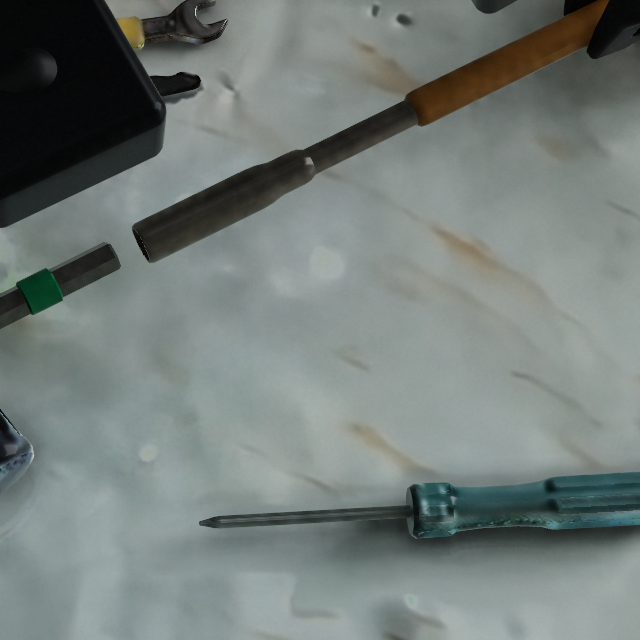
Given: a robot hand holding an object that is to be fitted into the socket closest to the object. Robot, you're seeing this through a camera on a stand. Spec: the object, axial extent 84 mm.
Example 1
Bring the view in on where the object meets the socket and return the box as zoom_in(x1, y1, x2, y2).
zoom_in(10, 190, 170, 350)
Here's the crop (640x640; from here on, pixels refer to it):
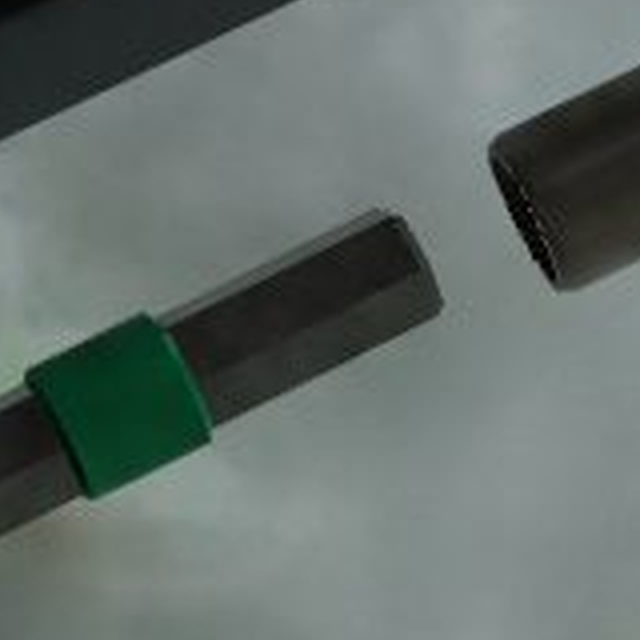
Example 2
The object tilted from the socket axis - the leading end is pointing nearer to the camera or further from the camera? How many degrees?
1° further
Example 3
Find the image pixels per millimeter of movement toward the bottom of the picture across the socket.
14.4
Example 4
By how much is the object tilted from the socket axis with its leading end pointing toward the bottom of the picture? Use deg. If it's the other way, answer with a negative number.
0
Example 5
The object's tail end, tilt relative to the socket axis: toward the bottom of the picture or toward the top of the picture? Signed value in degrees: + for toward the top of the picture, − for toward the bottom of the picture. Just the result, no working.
0
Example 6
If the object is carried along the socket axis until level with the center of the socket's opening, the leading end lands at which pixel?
[508, 212]
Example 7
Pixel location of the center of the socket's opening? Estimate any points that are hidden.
[524, 219]
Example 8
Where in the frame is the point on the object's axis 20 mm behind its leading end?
[163, 384]
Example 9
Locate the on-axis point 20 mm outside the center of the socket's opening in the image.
[267, 346]
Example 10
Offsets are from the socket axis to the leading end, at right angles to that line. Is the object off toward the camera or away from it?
away
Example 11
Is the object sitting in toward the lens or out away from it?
out
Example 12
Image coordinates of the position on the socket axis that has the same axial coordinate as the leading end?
[432, 265]
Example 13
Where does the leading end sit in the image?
[417, 256]
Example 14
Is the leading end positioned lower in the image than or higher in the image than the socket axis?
higher
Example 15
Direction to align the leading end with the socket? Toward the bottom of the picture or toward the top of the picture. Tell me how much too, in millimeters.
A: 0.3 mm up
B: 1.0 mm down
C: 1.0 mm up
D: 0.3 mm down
B
